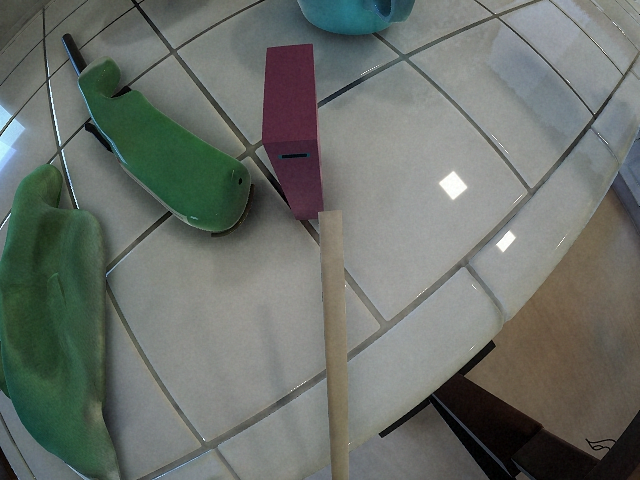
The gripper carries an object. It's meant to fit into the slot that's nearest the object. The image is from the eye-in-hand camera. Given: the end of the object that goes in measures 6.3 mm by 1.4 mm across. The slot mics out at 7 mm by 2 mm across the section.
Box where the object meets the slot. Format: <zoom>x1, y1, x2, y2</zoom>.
<zoom>230, 100, 450, 320</zoom>
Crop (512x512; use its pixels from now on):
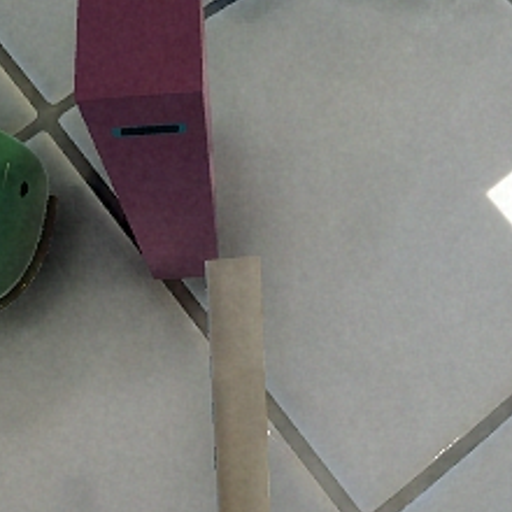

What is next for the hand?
Tilt the object's tail end 16 degrees closer to the camera, pivoting on its leading end. Move the object 9 mm left and 4 mm closer to the camera. Then guide it straight in.
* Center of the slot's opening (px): (149, 130)
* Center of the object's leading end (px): (232, 257)
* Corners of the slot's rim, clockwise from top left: (117, 128), (178, 124), (180, 132), (120, 136)
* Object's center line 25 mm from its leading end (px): (241, 469)
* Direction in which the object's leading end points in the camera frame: [-0.05, -1.00, -0.08]
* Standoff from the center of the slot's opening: 14 mm
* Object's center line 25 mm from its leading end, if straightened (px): (243, 479)
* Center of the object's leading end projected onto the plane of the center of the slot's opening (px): (225, 142)
